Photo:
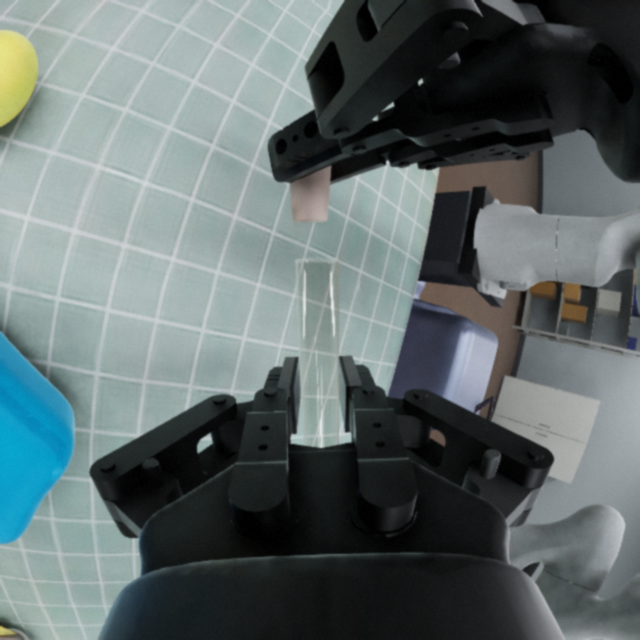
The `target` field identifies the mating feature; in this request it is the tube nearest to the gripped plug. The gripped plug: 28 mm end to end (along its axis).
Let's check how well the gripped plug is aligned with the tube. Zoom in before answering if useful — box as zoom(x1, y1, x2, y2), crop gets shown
zoom(270, 160, 390, 280)
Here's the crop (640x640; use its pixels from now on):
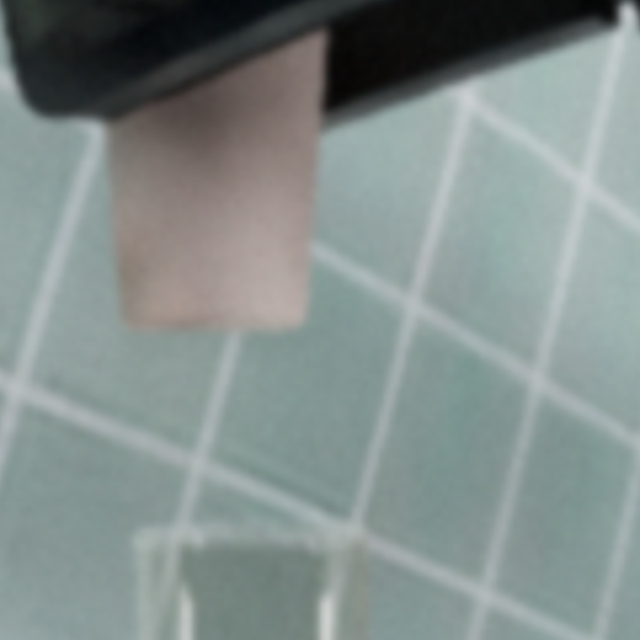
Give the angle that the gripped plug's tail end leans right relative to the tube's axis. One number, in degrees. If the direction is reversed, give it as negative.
0.6
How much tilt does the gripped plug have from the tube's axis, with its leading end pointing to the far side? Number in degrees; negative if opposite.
0.2
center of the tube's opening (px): (251, 528)
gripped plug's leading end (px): (213, 327)
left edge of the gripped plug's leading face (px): (120, 329)
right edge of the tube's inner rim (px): (352, 526)
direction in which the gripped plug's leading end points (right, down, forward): [0.01, 0.97, 0.24]
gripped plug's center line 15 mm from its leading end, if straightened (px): (209, 153)
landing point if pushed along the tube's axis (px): (218, 527)
